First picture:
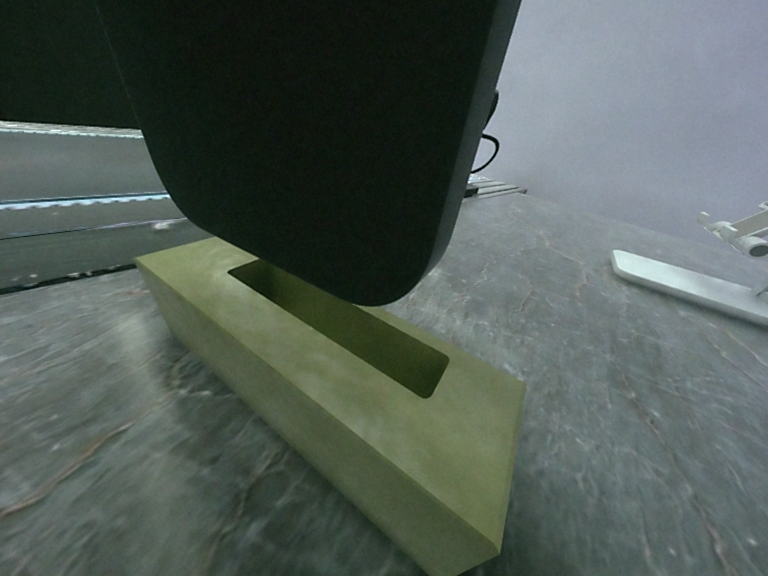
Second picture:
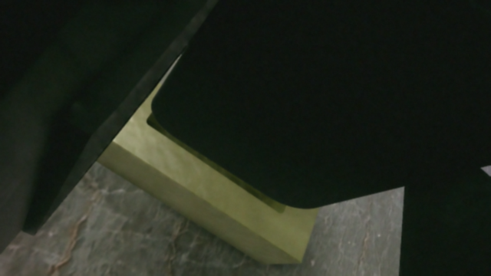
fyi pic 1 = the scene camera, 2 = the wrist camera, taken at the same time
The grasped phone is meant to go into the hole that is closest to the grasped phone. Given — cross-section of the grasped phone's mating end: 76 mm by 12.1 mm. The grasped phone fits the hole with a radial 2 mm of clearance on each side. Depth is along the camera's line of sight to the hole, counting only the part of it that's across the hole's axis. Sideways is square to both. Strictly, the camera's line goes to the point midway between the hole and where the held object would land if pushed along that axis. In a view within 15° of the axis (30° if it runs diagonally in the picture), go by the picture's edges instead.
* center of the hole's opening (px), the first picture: (324, 309)
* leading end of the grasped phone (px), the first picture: (280, 253)
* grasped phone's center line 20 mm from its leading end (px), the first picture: (269, 162)
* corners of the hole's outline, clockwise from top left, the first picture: (224, 271), (264, 256), (451, 358), (428, 402)
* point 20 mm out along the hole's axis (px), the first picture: (323, 252)
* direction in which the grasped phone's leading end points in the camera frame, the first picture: [-0.12, 0.82, 0.55]
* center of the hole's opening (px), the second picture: (224, 157)
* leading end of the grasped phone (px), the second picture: (228, 157)
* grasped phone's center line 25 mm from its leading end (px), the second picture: (258, 139)
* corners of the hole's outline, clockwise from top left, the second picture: (162, 96), (293, 188), (282, 215), (144, 122)
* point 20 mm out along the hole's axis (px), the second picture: (244, 146)
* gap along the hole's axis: 21.5 mm
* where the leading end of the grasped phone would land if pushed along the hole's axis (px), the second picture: (207, 169)
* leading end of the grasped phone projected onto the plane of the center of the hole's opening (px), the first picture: (288, 319)

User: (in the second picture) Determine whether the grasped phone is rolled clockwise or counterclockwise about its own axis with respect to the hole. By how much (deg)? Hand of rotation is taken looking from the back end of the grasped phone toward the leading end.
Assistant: 1.5° counterclockwise

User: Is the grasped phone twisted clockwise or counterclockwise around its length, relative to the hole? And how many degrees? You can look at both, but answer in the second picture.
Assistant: 1.5° counterclockwise

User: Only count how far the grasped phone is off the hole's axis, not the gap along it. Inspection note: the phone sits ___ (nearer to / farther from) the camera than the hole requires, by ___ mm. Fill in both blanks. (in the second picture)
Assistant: Nearer to, 10.8 mm

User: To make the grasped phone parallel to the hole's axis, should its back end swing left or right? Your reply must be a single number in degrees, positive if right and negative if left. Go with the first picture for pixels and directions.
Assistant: 0.0
